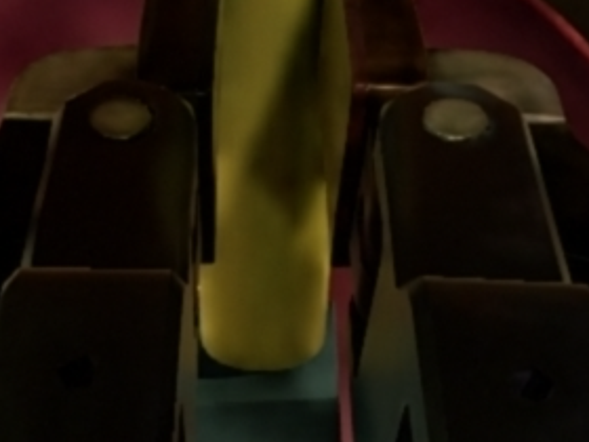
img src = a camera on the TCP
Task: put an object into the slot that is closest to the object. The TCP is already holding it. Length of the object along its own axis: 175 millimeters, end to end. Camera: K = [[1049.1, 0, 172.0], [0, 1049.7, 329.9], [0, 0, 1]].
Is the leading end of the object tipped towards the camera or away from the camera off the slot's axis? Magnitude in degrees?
4° away
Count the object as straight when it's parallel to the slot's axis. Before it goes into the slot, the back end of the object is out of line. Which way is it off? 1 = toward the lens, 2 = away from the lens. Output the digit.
1
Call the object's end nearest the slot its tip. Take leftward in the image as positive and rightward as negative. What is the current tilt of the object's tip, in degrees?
5°
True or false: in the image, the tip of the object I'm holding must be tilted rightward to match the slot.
True
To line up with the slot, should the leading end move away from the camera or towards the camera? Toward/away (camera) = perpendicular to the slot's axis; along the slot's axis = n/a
away
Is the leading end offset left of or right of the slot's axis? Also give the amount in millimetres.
6.3 mm right
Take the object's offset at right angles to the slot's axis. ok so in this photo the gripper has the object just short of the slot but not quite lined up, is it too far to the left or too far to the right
too far to the right
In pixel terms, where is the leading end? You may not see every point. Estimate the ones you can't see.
(261, 363)
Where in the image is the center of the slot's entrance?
(223, 356)
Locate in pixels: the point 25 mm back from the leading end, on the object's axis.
(264, 266)
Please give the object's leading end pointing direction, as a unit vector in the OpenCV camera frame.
[0.05, 0.61, 0.79]
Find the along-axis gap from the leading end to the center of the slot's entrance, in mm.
0.7
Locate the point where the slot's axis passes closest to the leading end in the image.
(222, 353)
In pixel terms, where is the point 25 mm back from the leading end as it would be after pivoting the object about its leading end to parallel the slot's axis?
(247, 259)
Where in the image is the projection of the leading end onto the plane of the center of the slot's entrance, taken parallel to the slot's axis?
(262, 366)
